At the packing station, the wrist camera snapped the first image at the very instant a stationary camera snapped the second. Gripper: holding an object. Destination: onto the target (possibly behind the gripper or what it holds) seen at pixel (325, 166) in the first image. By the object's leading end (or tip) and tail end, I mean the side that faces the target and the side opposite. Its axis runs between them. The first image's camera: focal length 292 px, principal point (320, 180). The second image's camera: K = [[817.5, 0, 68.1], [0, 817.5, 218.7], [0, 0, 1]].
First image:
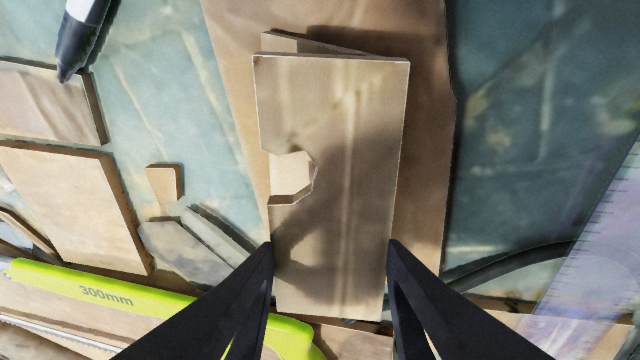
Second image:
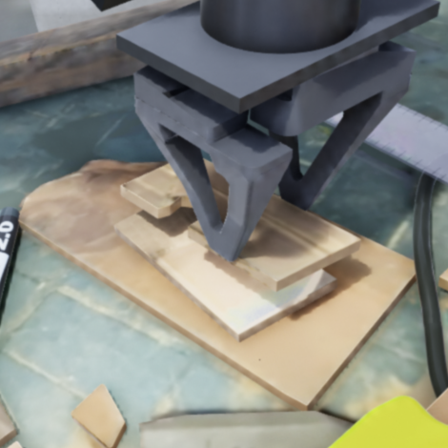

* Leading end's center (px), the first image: (329, 206)
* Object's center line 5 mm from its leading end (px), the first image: (329, 213)
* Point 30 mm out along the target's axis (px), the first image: (308, 206)
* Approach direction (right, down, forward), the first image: [0.22, -0.50, 0.84]
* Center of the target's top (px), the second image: (217, 250)
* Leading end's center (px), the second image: (230, 220)
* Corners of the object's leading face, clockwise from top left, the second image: (120, 196), (189, 161), (358, 249), (283, 297)
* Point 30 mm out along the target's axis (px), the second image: (210, 207)
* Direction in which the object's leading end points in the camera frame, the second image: [0.13, 0.82, 0.56]
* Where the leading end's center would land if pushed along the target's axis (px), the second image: (234, 249)
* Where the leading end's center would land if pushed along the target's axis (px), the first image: (338, 179)
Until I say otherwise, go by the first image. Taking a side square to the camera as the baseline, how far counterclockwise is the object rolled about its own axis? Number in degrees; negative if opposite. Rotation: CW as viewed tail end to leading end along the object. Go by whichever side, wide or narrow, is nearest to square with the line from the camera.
0.2
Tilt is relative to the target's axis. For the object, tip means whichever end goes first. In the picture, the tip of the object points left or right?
left
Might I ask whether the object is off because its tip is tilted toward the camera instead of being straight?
No
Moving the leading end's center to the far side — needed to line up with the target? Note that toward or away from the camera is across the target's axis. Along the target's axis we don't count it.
No
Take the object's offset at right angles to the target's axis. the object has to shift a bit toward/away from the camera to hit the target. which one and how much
toward, 3.9 mm
